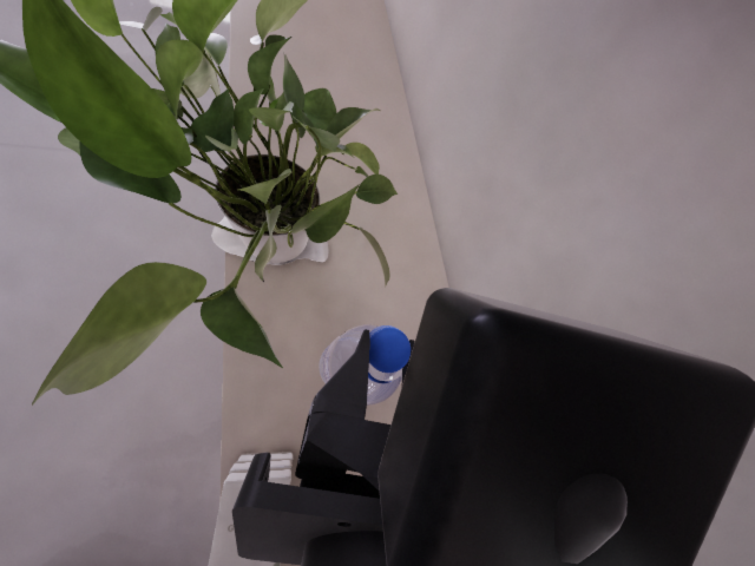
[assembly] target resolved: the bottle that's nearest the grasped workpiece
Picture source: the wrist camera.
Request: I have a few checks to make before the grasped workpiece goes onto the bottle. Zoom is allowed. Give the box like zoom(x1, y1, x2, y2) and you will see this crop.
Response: zoom(300, 290, 420, 410)
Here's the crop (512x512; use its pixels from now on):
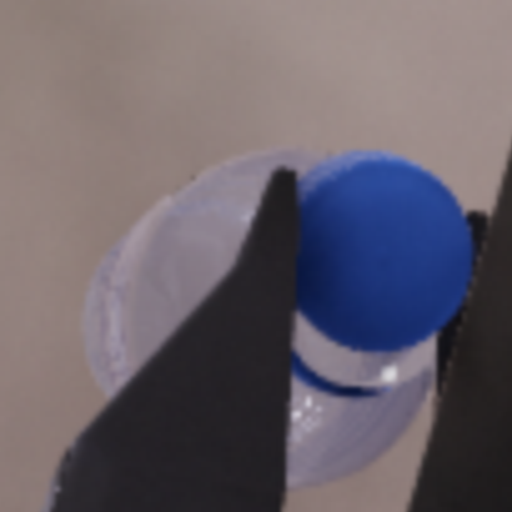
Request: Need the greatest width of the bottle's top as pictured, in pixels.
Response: 165 px
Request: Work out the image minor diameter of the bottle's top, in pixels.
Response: 147 px
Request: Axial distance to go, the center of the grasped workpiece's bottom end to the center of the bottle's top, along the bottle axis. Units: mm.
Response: 6.9 mm
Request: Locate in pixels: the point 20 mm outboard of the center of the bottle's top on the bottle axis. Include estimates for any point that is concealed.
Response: [420, 301]
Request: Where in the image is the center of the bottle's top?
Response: [375, 304]
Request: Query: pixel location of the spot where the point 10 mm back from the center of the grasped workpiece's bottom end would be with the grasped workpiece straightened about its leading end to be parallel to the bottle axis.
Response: [387, 239]
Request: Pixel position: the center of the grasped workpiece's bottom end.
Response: [366, 244]
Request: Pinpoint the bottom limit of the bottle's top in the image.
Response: [388, 387]
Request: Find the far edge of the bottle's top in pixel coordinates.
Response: [448, 292]
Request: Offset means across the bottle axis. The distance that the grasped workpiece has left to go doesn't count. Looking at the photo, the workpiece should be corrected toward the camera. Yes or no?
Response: No
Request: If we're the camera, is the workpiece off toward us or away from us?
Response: toward us
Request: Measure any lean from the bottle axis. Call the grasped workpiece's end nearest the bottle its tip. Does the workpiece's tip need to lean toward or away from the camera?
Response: It needs to lean toward the camera.
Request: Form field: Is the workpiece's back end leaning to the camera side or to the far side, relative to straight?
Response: The back end leans 10° to the camera side.
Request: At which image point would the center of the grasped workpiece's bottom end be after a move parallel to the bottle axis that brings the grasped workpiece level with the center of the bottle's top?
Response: [352, 247]
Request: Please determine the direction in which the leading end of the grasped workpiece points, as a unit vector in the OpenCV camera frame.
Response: [-0.16, 0.11, 0.98]
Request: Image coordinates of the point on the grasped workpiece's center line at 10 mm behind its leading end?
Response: [378, 253]
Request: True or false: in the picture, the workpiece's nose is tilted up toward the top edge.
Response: True
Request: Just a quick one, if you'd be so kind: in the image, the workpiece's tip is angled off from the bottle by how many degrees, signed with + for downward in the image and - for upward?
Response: -10°
